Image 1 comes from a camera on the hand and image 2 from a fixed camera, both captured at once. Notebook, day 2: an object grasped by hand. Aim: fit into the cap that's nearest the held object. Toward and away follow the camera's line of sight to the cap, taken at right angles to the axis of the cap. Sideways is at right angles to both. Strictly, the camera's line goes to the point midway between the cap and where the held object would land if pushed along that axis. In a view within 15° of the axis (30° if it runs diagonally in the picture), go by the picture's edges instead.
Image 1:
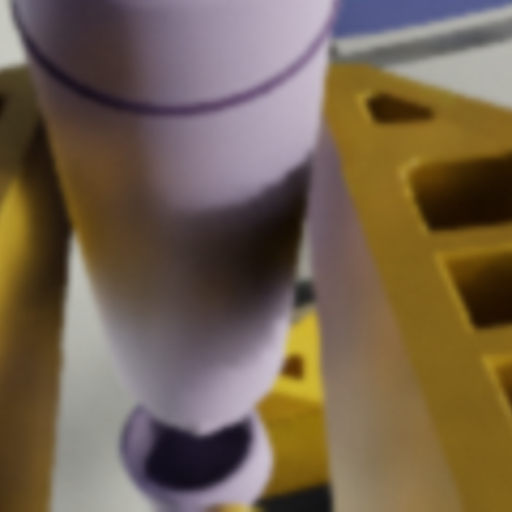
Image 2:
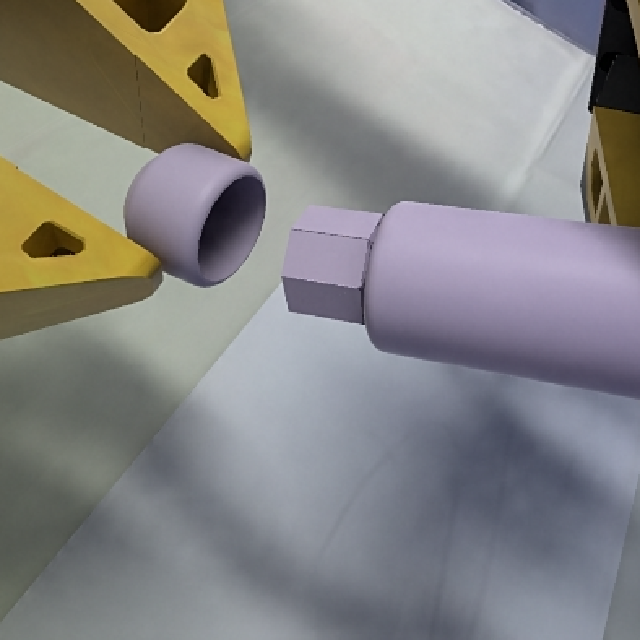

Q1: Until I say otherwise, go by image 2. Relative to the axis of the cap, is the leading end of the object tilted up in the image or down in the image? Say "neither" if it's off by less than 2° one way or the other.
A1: down

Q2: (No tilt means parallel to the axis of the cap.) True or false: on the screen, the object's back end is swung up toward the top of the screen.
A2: True

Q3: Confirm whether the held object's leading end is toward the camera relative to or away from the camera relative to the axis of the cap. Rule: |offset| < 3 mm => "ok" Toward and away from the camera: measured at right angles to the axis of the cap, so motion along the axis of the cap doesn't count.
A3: toward

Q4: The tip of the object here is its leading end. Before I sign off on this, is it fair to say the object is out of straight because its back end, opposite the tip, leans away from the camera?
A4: No
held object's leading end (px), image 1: x=200, y=379
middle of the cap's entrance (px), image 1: x=189, y=437
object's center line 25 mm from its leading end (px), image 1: x=195, y=319
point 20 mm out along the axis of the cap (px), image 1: x=161, y=380
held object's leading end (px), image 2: x=307, y=260
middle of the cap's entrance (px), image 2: x=233, y=229
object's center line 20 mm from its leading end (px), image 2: x=438, y=280
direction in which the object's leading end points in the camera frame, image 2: [-0.96, -0.13, 0.25]
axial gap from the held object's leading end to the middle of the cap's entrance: 15.5 mm
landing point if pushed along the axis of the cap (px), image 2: x=219, y=224
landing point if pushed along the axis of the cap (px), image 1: x=218, y=424

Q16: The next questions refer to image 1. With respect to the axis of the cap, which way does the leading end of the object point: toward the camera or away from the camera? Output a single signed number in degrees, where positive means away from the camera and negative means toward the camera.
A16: +13

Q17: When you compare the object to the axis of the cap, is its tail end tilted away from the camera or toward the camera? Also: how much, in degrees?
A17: toward, 13°
